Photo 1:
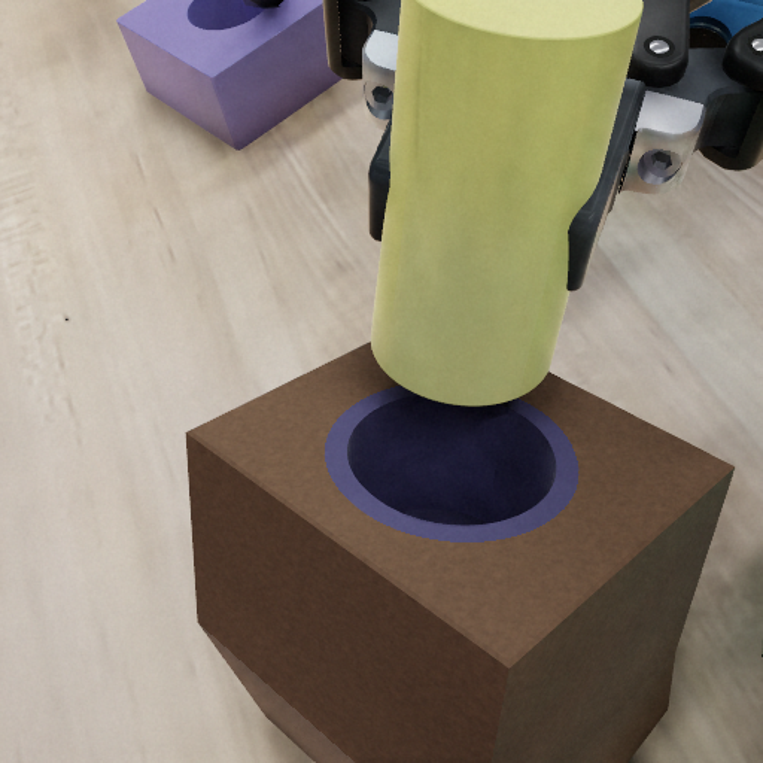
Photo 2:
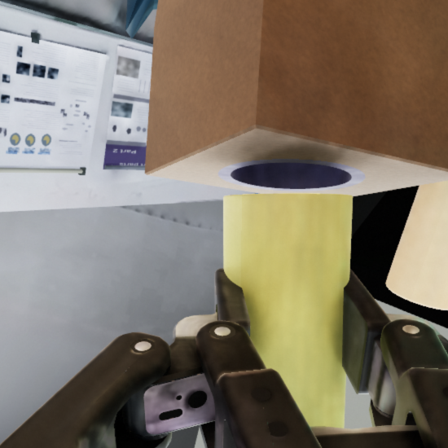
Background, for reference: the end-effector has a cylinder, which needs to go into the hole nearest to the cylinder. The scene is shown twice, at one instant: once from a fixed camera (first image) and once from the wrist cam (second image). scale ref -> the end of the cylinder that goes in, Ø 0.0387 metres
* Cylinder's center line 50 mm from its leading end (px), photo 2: [282, 358]
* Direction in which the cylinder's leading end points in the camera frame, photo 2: [0.00, -0.99, -0.12]
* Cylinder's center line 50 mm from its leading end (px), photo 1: [498, 126]
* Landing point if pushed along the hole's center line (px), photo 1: [456, 386]
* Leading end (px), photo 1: [461, 344]
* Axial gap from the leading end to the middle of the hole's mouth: 10.7 mm

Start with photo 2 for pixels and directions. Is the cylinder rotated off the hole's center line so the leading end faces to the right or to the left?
Left

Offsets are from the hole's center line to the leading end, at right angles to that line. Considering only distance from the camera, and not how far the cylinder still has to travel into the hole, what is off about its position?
It is too close to the camera

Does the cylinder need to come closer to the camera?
No.

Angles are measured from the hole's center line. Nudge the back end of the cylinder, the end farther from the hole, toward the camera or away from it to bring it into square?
Toward the camera

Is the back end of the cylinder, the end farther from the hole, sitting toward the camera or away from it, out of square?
Away from it
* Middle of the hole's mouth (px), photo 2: [290, 177]
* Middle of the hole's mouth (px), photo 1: [452, 453]
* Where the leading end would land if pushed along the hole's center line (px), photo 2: [288, 160]
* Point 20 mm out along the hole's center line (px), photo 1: [462, 367]

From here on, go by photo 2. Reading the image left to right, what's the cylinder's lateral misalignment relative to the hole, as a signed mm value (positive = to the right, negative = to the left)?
-0.8 mm

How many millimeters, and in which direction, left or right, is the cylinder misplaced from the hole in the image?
0.8 mm, left
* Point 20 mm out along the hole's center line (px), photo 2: [286, 235]
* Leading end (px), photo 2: [286, 195]
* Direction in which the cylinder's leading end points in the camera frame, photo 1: [-0.08, 0.74, 0.67]
